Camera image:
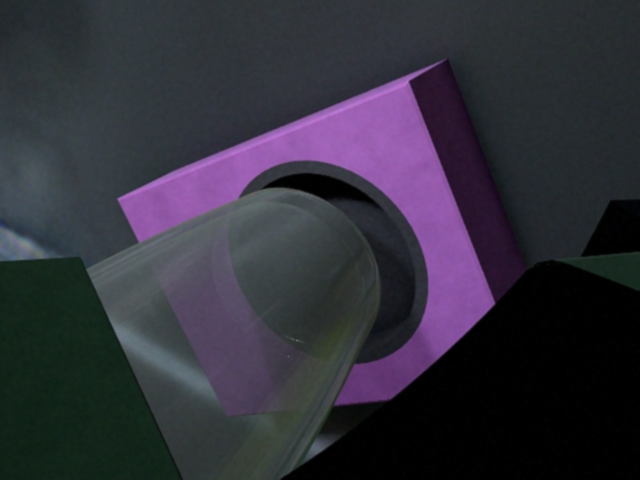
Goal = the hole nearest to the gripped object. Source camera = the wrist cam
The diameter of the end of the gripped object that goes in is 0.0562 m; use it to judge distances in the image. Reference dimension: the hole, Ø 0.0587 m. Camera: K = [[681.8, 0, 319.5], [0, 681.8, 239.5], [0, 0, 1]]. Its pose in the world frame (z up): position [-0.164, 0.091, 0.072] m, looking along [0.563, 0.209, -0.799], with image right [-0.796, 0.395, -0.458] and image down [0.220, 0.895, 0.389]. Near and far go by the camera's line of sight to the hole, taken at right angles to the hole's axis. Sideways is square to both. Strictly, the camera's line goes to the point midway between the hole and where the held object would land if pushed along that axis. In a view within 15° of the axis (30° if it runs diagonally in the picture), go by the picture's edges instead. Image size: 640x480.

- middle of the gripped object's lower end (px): [299, 270]
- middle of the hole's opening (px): [321, 267]
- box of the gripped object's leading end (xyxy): [224, 187, 382, 347]
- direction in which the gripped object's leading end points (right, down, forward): [0.43, -0.39, 0.81]
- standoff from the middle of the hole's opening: 3.4 mm
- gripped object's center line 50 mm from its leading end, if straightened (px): [198, 359]
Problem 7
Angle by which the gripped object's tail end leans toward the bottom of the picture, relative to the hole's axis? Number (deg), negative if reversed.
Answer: 1.4
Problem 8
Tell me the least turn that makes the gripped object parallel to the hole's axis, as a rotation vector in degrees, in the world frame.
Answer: [1, 2, 0]
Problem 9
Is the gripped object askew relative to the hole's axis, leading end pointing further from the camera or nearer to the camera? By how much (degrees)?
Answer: further, 1.4°
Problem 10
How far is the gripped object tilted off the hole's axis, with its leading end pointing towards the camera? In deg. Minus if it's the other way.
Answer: -1.4
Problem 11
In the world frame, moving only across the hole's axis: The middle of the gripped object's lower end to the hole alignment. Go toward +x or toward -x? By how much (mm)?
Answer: -x, 5.4 mm
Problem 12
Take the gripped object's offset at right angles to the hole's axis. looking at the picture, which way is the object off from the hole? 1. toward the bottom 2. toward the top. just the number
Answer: 2
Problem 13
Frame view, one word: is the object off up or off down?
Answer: up
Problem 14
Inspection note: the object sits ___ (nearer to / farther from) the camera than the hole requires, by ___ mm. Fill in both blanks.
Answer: Farther from, 4.3 mm
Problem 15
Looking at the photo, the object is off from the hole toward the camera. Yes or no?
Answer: No
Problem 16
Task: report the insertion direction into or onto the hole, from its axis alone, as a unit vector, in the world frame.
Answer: [0.00, 0.00, -1.00]
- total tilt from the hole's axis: 1.9°
